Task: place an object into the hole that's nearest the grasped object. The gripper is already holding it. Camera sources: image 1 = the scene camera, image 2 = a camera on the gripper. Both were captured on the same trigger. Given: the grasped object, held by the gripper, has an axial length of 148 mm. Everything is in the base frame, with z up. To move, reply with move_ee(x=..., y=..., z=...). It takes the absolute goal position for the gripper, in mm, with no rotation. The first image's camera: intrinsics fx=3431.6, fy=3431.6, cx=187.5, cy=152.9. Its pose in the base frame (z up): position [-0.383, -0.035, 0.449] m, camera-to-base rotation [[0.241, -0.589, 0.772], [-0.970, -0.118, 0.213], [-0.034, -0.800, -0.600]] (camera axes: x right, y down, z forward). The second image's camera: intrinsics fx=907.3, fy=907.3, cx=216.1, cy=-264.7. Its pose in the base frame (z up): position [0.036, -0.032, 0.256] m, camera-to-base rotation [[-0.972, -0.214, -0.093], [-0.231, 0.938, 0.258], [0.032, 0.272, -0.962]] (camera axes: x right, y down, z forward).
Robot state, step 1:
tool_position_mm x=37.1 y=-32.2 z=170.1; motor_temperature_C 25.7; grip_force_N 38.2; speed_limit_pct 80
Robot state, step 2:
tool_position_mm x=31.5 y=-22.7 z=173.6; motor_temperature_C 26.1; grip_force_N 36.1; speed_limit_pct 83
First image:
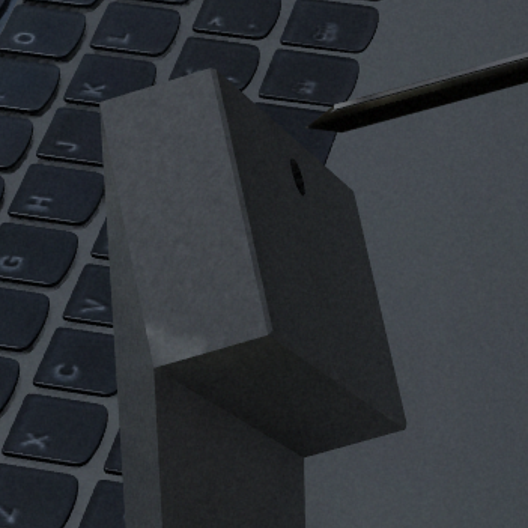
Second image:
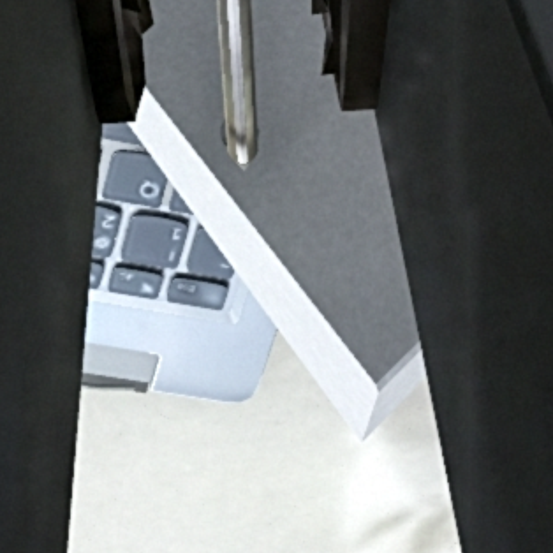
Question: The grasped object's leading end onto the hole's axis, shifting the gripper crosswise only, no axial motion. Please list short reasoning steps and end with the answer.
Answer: Now at x=31.5 y=-22.7 z=173.6
Move by x=0.6 y=-2.6 z=-7.4
x: 31.5 + 0.6 = 32.1
y: -22.7 - 2.6 = -25.3
z: 173.6 - 7.4 = 166.2
=> move_ee(x=32.1, y=-25.3, z=166.2)
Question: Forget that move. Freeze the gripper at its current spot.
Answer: move_ee(x=31.5, y=-22.7, z=173.6)
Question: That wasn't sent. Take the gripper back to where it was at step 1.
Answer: move_ee(x=37.1, y=-32.2, z=170.1)
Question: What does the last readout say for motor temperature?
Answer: 26.1 C
